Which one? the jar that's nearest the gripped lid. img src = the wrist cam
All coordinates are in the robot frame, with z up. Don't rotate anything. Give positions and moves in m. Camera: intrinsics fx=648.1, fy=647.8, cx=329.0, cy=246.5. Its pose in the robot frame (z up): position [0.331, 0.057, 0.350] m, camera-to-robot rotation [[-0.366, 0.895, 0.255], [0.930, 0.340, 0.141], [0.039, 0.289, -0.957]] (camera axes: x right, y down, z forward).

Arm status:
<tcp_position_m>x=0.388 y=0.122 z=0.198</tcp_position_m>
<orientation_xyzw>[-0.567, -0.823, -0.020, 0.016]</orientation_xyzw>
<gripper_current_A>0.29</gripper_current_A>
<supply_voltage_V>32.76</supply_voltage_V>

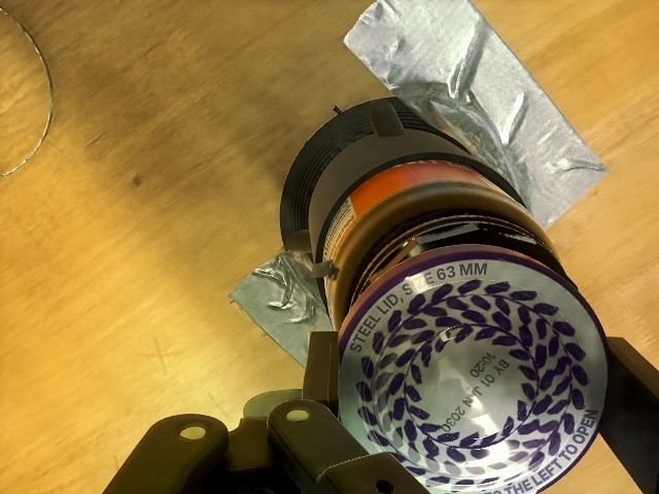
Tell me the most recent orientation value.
[-0.567, -0.823, -0.020, 0.016]
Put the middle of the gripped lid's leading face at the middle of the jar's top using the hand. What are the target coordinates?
x=0.382 y=0.123 z=0.192
